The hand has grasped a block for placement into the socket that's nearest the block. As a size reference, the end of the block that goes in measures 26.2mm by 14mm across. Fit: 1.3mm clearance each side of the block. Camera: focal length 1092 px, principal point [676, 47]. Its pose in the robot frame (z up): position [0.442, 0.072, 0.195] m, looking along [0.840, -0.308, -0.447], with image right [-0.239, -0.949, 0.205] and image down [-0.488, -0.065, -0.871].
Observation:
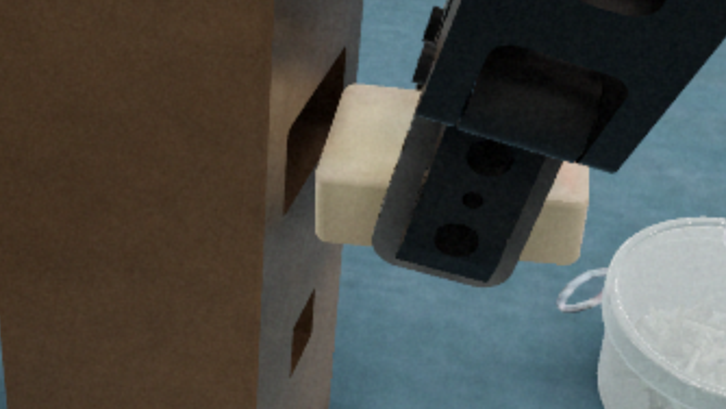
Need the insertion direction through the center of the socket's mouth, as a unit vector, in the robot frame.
[0.28, 0.96, 0.00]

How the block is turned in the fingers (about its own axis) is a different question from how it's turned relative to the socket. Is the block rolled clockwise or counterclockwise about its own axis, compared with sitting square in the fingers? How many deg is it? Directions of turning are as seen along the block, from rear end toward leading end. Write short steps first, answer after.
Across its leading end, its midline runs from [326, 123] to [327, 189]
Square in the fingers, that would run from [326, 123] to [327, 188]
So it's rolled about 0°
So: 0°

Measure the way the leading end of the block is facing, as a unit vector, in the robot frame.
[0.20, 0.98, -0.05]

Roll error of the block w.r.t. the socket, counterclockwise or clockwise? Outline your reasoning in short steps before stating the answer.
Across its leading end, its midline runs from [326, 123] to [327, 189]
Matched to the socket, that would run from [327, 121] to [327, 190]
So it's rolled about 4° counterclockwise
So: counterclockwise

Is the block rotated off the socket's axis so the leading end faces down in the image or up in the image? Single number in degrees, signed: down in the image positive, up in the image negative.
5

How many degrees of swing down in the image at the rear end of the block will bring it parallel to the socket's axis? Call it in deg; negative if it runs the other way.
5

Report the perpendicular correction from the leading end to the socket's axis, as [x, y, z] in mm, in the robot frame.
[0.9, -0.3, 4.8]

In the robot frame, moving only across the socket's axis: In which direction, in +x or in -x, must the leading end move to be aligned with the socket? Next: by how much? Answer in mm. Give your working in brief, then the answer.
Move down in the image ≈ -4.5 mm, along [-0.55, 0.16, -0.82]
Move away from the camera ≈ -2.0 mm, along [0.79, -0.23, -0.57]
x: -4.5 × -0.55 + -2.0 × 0.79 = 0.9 mm
So: 0.9 mm +x

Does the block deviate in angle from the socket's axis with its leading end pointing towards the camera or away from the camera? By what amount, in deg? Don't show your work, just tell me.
2° towards

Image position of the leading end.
[327, 156]

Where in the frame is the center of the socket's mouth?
[316, 126]

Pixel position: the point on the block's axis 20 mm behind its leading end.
[449, 169]

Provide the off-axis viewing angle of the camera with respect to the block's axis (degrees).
79

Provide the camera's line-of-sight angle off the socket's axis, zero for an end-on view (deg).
76

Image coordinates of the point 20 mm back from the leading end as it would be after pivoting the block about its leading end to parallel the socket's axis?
[446, 180]

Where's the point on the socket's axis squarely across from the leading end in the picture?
[330, 129]

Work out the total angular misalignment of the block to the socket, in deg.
6
